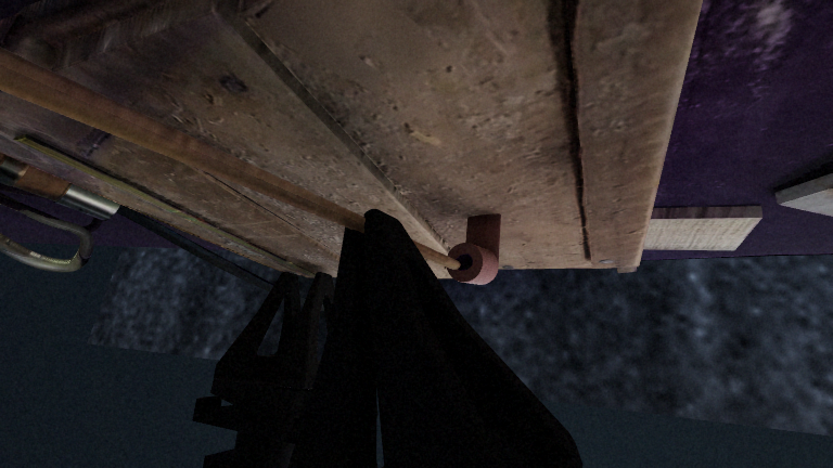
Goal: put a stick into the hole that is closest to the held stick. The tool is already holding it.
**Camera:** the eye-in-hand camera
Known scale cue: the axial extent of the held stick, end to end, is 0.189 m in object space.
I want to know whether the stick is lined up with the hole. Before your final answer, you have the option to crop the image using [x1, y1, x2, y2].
[390, 210, 500, 320]
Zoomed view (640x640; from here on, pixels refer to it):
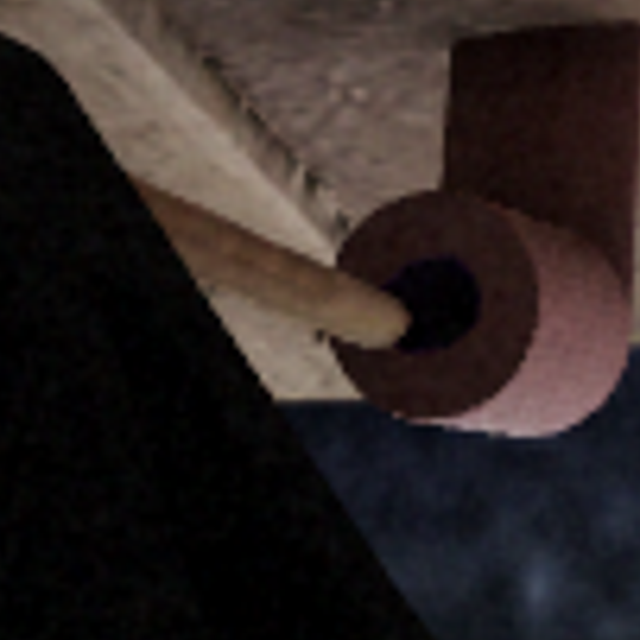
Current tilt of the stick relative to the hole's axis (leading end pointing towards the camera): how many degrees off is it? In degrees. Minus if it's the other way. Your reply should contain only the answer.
-1
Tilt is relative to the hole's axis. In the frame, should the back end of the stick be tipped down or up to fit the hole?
down
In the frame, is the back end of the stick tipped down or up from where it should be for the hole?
up
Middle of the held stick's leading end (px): (380, 322)
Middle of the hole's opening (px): (429, 304)
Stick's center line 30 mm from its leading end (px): (198, 244)
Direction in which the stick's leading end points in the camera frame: [0.43, 0.22, 0.87]
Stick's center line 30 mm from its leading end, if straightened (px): (179, 278)
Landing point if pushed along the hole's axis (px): (412, 329)
